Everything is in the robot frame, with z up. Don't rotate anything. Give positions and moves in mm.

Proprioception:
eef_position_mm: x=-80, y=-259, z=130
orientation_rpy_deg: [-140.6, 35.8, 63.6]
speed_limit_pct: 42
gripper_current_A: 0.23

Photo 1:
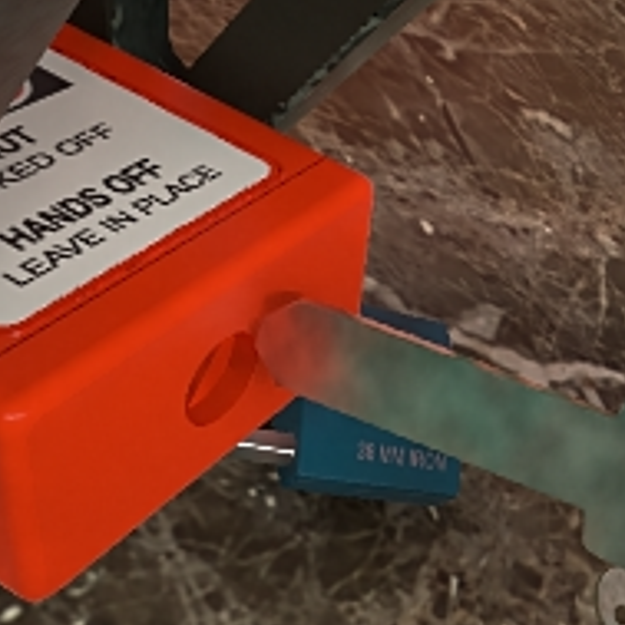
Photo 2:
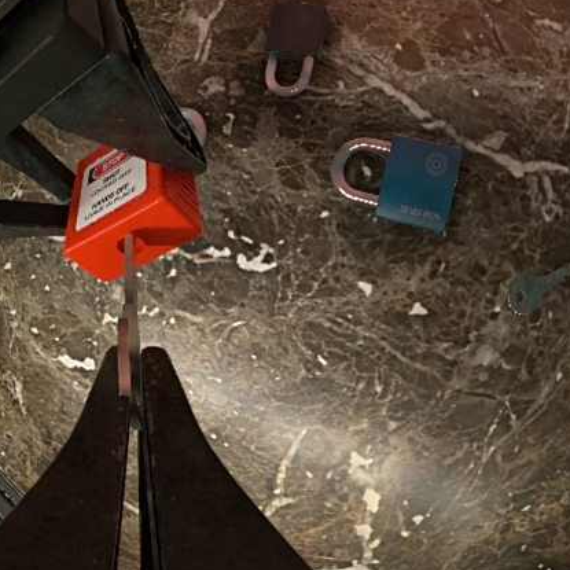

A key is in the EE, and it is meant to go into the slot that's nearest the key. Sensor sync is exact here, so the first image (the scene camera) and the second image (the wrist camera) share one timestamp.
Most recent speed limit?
42%
